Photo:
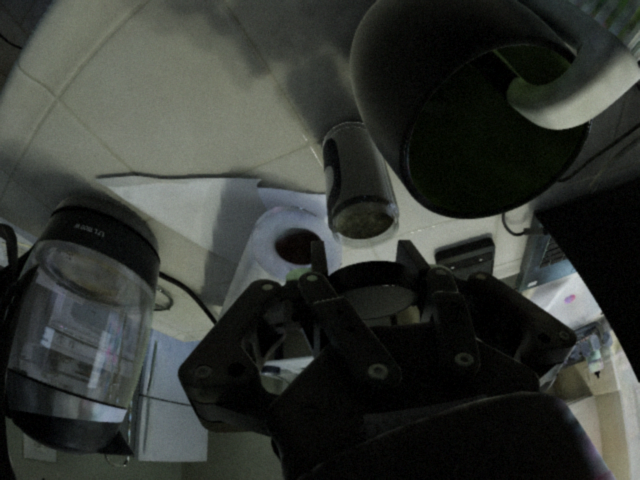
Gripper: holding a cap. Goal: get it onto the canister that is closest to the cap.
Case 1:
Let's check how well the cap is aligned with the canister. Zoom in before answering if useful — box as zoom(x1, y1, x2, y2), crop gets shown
zoom(250, 140, 470, 360)
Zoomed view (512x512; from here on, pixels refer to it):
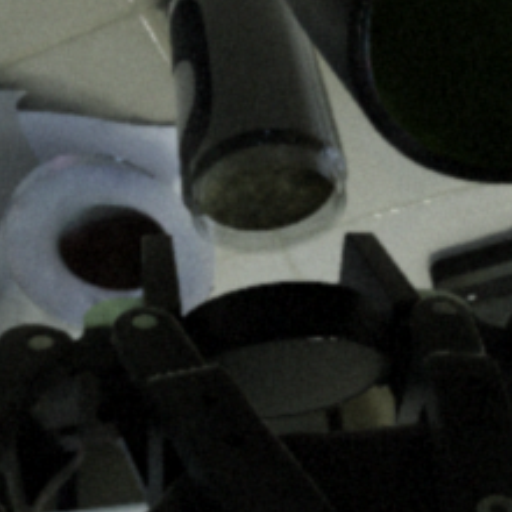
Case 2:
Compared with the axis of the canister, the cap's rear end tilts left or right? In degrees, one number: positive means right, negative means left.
0
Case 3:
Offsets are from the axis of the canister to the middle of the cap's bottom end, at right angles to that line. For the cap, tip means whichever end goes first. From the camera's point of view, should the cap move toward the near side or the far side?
Toward the far side.
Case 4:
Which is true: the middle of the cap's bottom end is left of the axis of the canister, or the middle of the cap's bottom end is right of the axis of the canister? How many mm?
left, 2.7 mm
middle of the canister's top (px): (267, 194)
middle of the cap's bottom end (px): (275, 333)
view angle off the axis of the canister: 52°
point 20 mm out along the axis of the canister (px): (277, 260)
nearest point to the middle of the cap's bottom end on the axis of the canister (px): (290, 347)
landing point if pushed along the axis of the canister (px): (253, 176)
